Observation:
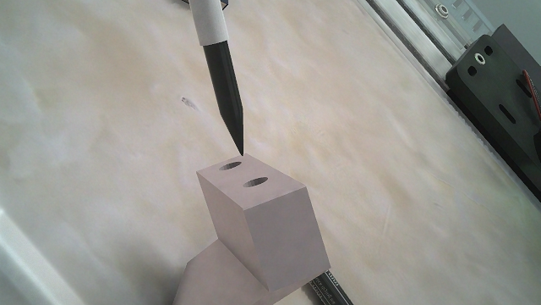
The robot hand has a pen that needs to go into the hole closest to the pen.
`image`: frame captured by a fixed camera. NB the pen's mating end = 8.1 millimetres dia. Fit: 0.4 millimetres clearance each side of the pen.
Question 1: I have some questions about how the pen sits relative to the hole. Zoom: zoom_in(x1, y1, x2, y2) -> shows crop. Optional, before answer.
zoom_in(190, 70, 340, 220)
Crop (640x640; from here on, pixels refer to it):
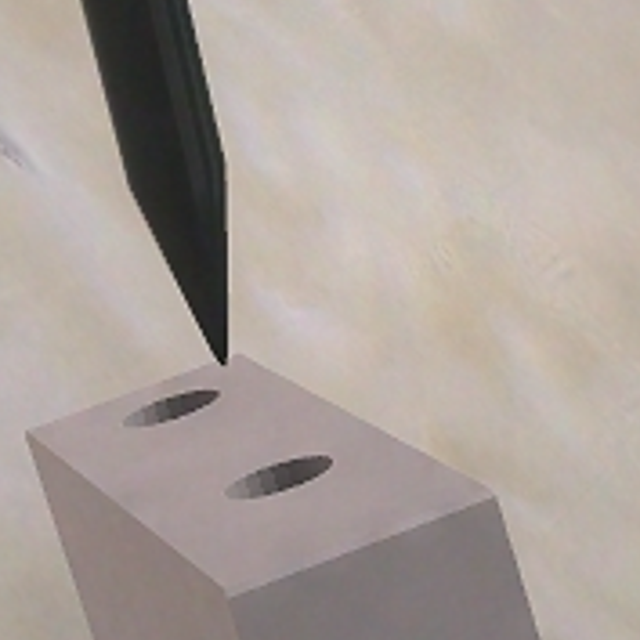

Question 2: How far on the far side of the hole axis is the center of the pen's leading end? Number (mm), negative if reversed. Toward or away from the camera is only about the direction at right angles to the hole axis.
9

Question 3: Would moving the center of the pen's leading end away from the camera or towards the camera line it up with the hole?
Towards

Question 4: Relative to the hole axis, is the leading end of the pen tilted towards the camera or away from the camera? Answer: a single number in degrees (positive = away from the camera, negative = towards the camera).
2

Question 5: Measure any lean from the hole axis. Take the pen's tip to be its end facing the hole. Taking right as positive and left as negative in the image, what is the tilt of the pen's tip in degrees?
-4°

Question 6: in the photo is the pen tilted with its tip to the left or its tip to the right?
left

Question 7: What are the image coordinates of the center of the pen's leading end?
(224, 366)

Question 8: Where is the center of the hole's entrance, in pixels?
(278, 477)

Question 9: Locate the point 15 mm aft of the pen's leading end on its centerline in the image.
(180, 187)

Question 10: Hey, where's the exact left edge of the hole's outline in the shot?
(223, 495)

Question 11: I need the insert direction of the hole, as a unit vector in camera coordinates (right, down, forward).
[0.29, 0.93, 0.21]

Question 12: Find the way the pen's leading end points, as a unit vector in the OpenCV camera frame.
[0.22, 0.94, 0.24]

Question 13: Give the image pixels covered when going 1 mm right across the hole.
12.8

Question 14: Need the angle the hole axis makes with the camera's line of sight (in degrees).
76

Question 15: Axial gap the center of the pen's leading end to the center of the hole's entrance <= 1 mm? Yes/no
No

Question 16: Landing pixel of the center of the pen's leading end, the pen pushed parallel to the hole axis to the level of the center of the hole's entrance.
(253, 456)
